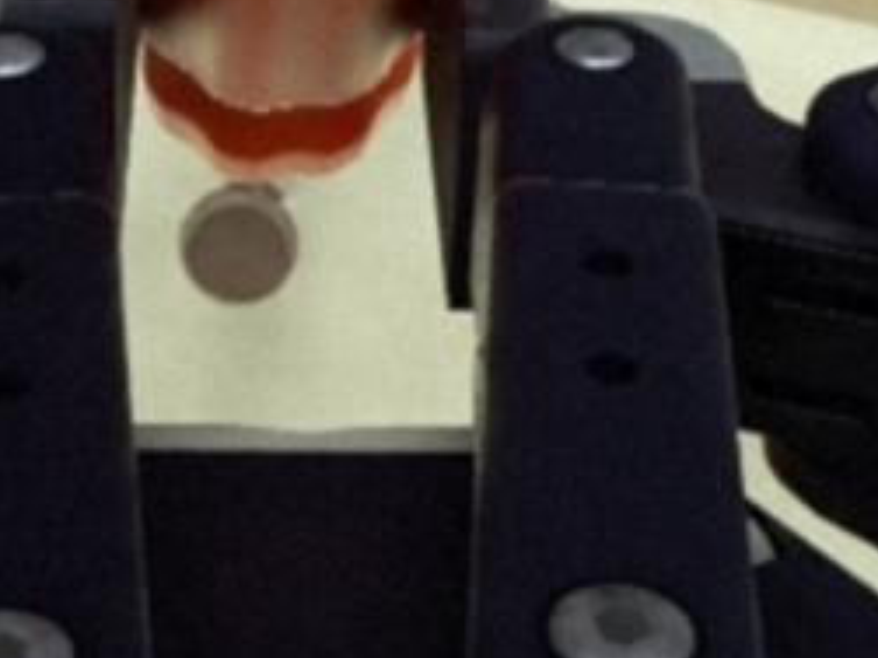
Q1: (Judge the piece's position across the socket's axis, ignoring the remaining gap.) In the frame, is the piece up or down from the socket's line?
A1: It's up from the line in the frame.
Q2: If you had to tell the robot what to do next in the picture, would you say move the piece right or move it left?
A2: I'd say move it left.
